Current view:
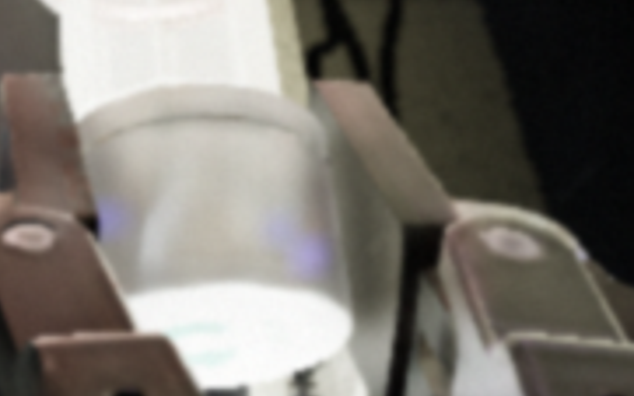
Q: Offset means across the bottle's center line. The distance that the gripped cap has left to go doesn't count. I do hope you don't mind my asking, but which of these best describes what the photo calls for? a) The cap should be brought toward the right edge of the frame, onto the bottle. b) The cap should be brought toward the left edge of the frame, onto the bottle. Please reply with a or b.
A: b
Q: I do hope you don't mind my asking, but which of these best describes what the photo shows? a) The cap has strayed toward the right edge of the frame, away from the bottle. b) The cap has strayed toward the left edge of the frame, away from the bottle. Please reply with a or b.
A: a
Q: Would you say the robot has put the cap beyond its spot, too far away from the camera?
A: No
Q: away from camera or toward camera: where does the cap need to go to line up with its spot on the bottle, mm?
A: away from camera, 2.5 mm
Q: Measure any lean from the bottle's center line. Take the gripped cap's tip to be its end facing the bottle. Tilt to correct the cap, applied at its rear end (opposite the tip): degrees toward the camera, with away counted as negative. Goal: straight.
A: -4°
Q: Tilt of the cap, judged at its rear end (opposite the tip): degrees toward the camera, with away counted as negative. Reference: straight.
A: 4°
